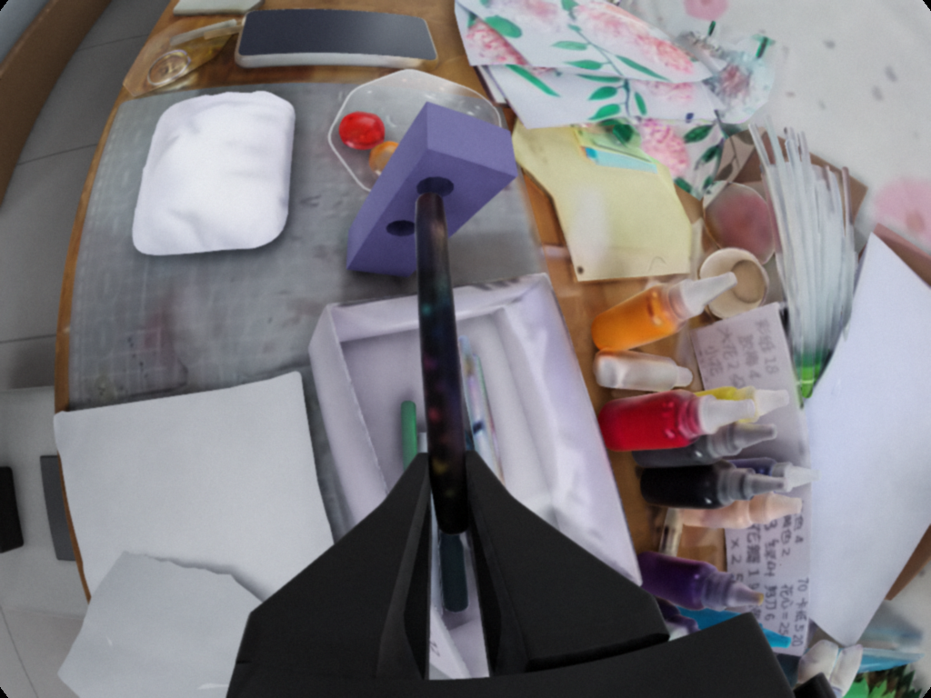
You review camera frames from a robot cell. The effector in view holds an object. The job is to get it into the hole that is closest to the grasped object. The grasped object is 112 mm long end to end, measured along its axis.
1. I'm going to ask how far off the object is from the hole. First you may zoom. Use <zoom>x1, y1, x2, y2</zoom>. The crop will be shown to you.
<zoom>300, 140, 510, 350</zoom>
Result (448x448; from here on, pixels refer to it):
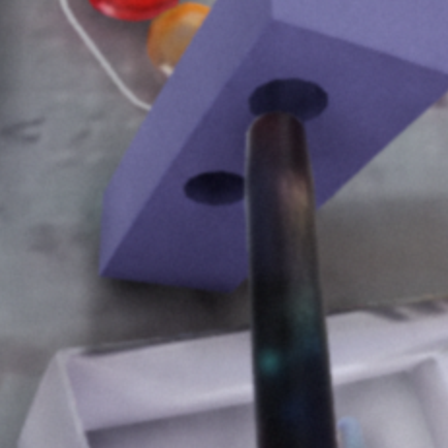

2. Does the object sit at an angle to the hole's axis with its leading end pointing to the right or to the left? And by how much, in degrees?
Left, 1 deg

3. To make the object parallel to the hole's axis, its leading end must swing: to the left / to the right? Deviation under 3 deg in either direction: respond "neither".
neither

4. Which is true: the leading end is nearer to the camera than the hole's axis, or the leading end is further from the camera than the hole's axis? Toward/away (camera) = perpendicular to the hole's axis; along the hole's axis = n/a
Nearer

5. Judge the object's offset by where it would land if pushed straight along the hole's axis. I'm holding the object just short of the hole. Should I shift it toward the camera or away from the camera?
I should shift it away from the camera.

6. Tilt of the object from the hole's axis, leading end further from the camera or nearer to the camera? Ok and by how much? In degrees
0 deg
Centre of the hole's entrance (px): (288, 102)
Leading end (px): (275, 120)
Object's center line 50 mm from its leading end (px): (293, 409)
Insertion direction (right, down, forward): [-0.07, -0.97, 0.22]
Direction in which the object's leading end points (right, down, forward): [-0.09, -0.97, 0.22]
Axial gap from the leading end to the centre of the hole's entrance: 0.7 cm
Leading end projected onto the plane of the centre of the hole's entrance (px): (274, 88)
